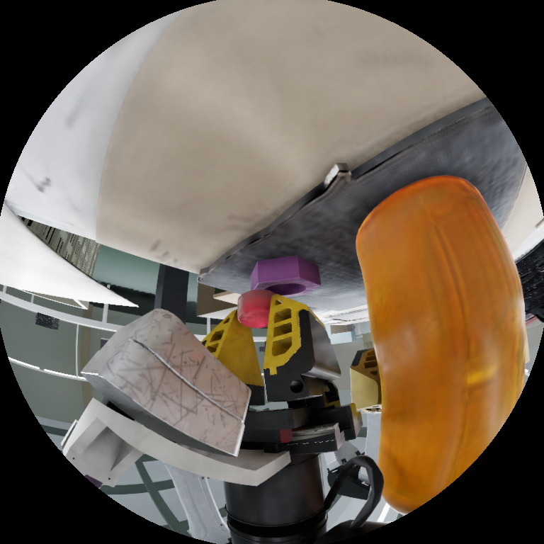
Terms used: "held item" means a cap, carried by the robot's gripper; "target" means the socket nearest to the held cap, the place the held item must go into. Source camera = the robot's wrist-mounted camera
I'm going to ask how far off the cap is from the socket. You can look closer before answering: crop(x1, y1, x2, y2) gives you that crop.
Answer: crop(180, 200, 340, 360)
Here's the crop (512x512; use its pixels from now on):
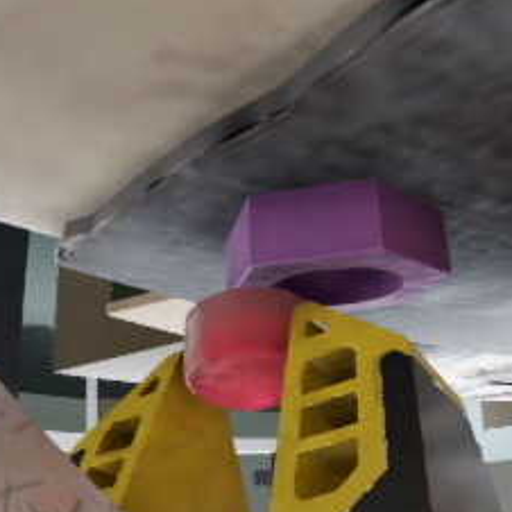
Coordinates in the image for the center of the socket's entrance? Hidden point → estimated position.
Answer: (336, 288)
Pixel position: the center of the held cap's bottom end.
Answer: (251, 321)
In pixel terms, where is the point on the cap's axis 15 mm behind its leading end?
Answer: (254, 377)
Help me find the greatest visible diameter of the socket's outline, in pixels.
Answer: 137 px
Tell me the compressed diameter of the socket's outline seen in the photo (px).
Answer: 37 px
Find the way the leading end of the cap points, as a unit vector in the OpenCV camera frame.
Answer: [-0.08, -0.76, 0.64]
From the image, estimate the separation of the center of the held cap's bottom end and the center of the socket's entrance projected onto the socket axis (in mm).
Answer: 8 mm
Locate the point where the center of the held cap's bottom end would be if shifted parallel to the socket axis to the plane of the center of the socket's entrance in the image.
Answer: (250, 291)
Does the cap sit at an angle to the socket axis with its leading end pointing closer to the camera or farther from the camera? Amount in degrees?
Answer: Farther, 19 degrees
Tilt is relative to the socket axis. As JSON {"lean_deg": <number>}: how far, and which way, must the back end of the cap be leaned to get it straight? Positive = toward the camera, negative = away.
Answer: {"lean_deg": -19}
